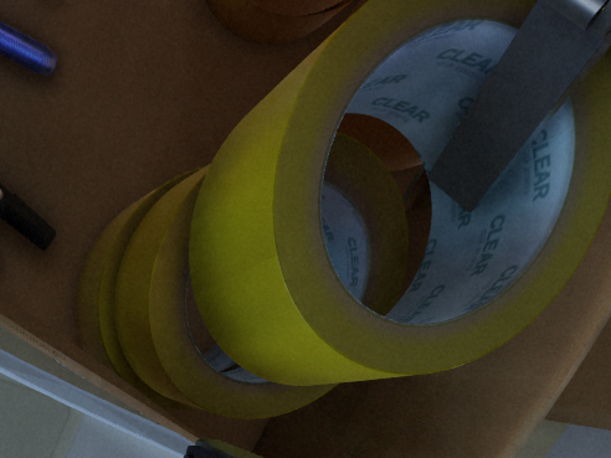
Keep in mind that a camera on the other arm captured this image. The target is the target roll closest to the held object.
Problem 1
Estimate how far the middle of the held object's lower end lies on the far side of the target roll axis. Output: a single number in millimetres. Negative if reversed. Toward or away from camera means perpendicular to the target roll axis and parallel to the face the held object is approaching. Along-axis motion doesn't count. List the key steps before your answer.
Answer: Leading end at (323,239), target roll at (276,286)
Gap along the axis ≈ 18.5 mm
Pushed straight on, it lands at (299,244)
Its miss has a component of 19.5 px away from the camera
Scale that way ≈ 2.23 px/mm
Offset = 19.5 / 2.23 = 8.7 mm
So: 8.7
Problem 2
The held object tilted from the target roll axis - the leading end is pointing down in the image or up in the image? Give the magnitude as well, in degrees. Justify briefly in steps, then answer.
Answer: Leading end at (323,239)
50 mm back along its center line: (421,194)
If it were straight, that would be at (408,220)
The difference has a component of 25.1 px up in the image
At about 3.48 px/mm, that's 25.1 / 3.48 = 7.2 mm
Its tail end leans asin(7.2 / 50) = 8° that way, so its leading end points down in the image
So: 8° down
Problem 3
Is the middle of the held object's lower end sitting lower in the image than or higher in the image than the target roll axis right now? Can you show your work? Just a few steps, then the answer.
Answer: Leading end at (323,239), target roll at (276,286)
Gap along the axis ≈ 18.5 mm
Pushed straight on, it lands at (299,244)
Its miss has a component of 39.3 px up in the image
Scale that way ≈ 2.49 px/mm
Offset = 39.3 / 2.49 = 15.8 mm
So: higher
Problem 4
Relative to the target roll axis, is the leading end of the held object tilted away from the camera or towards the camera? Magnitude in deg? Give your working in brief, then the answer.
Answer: If it were straight, the held object would be seen about 30° from end-on
It's seen about 35° from end-on
Its tail end leans 35 - 30 = 5° away from the camera, so its leading end points towards the camera
So: 5° towards
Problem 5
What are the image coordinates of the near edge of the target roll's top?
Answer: (147,308)
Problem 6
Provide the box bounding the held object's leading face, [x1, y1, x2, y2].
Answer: [188, 72, 456, 385]
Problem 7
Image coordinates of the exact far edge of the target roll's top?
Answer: (407,265)
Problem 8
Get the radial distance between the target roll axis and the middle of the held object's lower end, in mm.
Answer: 18.1
